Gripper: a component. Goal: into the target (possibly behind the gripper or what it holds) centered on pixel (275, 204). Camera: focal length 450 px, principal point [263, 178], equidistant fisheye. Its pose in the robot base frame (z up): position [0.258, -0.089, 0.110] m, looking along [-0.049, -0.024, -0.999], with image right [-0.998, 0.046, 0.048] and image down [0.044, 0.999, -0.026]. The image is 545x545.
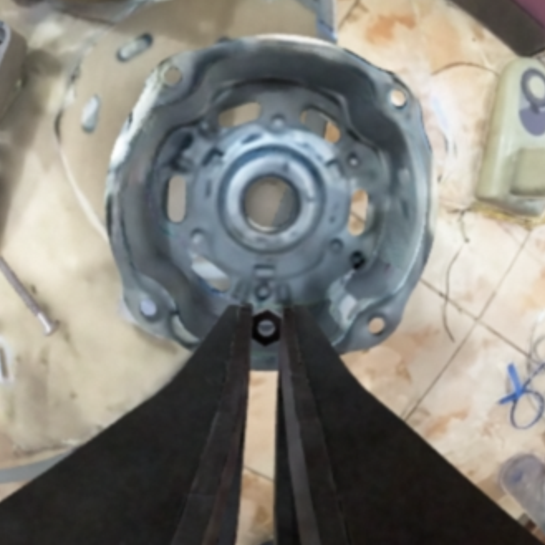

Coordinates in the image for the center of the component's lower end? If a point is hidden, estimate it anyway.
[266, 324]
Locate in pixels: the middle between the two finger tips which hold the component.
[266, 327]
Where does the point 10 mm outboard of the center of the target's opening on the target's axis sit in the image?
[278, 205]
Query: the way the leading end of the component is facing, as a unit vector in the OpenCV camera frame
[0.02, 0.03, 1.00]
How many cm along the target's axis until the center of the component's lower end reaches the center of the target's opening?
Hard to tell when looking along the axis: about 1.30 to 2.60 cm. A look from the side would settle it.
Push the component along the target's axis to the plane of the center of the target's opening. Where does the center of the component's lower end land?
[262, 305]
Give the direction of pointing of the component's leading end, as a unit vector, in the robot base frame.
[-0.06, 0.00, -1.00]
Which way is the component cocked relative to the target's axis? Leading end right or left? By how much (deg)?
Hard to tell from this view: somewhere between 18° left and 13° right. I'd look again from closer, or from another side.
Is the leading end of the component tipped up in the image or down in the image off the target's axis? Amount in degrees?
Can't tell exactly from this view: probably between 16° up and 15° down. I'd look again from closer, or from another side.
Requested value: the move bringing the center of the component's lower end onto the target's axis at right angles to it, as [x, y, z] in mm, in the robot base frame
[-4.4, -26.2, 0.0]
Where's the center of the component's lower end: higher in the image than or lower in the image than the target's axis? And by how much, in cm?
lower, 2.64 cm
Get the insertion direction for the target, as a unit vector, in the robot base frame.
[0.00, 0.00, -1.00]
